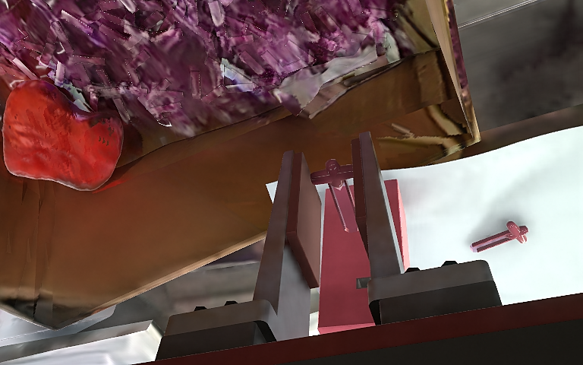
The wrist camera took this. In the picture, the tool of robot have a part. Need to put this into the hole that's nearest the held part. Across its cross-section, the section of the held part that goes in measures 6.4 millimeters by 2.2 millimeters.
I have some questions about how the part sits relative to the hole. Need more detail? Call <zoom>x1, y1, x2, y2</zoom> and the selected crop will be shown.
<zoom>290, 155, 500, 365</zoom>
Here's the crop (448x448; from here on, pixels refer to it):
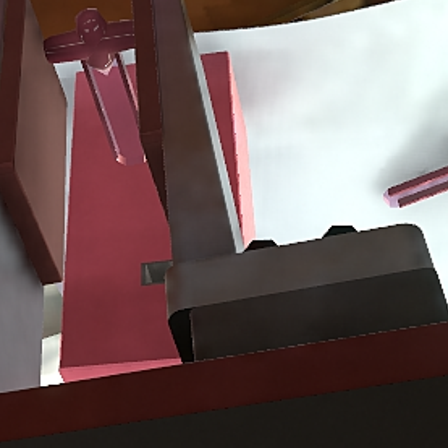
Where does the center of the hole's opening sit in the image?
(168, 271)
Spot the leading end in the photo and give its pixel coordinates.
(135, 160)
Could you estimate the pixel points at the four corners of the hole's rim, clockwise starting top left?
(146, 264), (189, 259), (190, 278), (146, 283)
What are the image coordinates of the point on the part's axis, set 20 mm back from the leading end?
(104, 68)
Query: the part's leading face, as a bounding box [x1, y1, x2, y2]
[119, 154, 151, 167]
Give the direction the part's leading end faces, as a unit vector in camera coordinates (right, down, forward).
[0.31, 0.80, 0.52]
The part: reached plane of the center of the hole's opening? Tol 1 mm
no
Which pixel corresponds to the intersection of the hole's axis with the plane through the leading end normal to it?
(129, 154)
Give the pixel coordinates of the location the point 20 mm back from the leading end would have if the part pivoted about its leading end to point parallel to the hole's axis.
(108, 80)
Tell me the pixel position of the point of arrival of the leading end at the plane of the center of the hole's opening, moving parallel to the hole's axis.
(173, 277)
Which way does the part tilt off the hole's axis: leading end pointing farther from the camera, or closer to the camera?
closer
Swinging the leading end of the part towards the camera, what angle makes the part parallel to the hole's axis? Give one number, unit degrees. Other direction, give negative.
-9
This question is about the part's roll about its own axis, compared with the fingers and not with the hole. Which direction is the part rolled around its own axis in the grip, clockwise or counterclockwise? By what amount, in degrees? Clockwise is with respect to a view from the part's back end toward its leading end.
2° clockwise
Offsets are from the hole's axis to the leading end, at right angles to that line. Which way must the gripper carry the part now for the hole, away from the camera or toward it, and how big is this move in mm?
Away from the camera, 2 mm.
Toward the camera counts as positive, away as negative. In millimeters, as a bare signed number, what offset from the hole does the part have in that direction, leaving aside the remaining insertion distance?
2
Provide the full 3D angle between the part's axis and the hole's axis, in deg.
9
